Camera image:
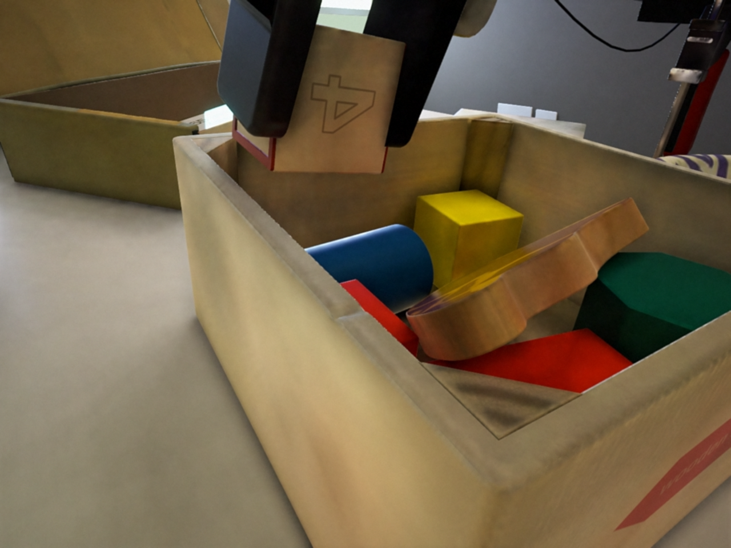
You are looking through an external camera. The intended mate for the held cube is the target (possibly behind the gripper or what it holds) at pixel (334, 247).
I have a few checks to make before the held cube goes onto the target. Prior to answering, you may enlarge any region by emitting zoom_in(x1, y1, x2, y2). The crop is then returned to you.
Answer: zoom_in(40, 0, 470, 430)
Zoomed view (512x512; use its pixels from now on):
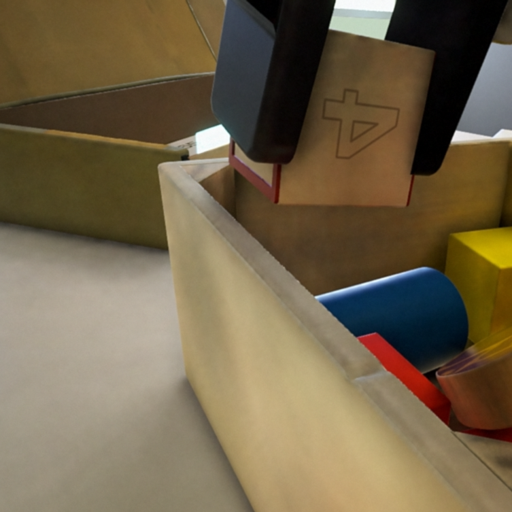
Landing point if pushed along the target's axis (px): (316, 312)

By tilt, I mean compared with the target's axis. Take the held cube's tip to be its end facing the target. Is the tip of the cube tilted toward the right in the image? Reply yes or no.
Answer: no

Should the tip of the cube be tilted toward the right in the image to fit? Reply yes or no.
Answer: yes

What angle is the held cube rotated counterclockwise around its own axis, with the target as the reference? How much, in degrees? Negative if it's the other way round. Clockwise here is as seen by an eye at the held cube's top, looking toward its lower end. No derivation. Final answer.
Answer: -6.9

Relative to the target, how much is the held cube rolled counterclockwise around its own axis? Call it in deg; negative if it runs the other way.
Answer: -6.9

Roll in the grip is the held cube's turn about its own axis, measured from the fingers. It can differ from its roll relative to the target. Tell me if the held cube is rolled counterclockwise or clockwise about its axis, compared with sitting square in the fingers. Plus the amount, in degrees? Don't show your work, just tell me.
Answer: 6.9 degrees clockwise

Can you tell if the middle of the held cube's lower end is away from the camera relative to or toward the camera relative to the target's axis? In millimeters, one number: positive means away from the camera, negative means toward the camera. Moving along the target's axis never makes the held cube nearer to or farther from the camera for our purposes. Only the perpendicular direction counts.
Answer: -9.8

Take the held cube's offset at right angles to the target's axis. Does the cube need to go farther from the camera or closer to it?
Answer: Farther from the camera, by 9.8 mm.
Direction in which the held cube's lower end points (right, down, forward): [-0.18, 0.88, 0.45]
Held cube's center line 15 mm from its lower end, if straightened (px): (316, 110)
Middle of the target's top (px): (351, 294)

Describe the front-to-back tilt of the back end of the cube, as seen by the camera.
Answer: Leaning away from the camera

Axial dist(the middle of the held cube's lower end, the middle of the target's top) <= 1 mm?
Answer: No
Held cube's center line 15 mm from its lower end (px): (326, 111)
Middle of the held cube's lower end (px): (316, 185)

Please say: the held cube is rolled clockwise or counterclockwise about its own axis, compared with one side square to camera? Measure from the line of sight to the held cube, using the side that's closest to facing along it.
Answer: Counterclockwise
